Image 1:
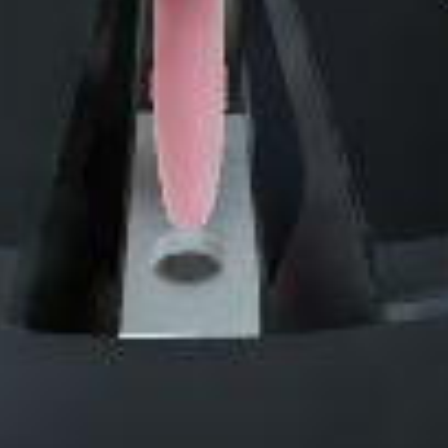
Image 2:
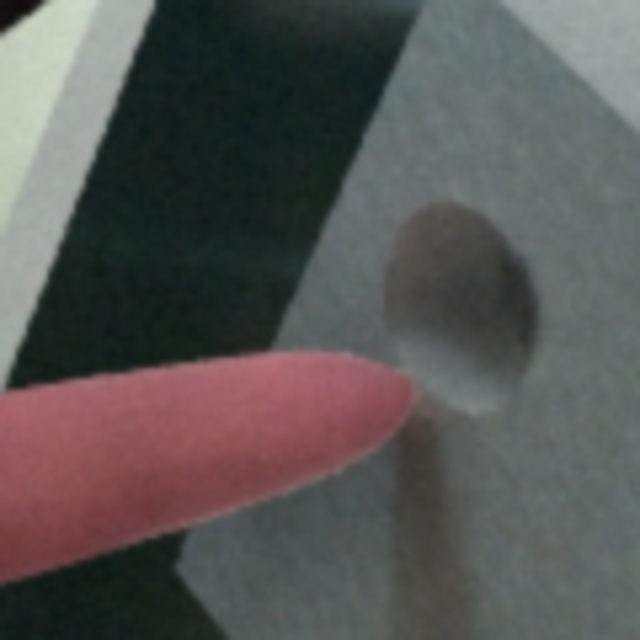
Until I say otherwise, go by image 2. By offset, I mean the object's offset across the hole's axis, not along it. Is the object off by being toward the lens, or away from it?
Away from the lens, 5.1 mm.
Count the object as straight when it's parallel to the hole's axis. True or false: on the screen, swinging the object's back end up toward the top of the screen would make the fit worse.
False
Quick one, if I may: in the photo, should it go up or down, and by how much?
Up, 4.8 mm
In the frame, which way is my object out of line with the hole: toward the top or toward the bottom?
bottom
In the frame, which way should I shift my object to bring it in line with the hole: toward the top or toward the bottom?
top
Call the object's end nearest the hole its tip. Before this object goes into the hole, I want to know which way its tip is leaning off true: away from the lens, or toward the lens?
Toward the lens
